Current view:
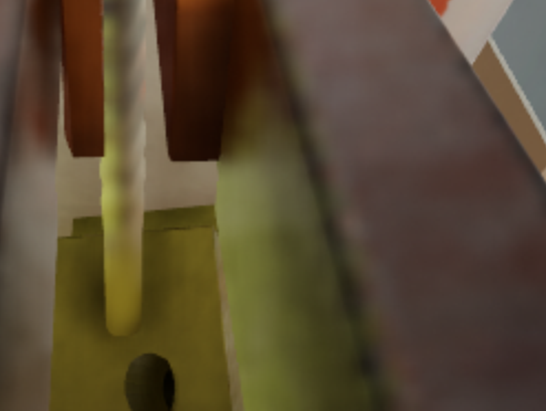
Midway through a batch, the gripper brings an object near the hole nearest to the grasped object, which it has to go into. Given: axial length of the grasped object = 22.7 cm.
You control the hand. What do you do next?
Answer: Tilt the object's tail end 10° to the left and 23° toward the bottom of the picture, pivoting on its leading end. Move the object 3 mm to the right and 7 mm toward the bottom of the picture. Then push it straight in.
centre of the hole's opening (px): (150, 386)
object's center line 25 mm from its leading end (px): (123, 210)
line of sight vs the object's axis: 27°

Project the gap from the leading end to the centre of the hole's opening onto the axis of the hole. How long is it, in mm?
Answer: Can't tell exactly from nearly end-on: roughly 0 to 15 mm. A look from the side would settle it.
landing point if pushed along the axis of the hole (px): (127, 320)
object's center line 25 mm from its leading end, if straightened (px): (84, 300)
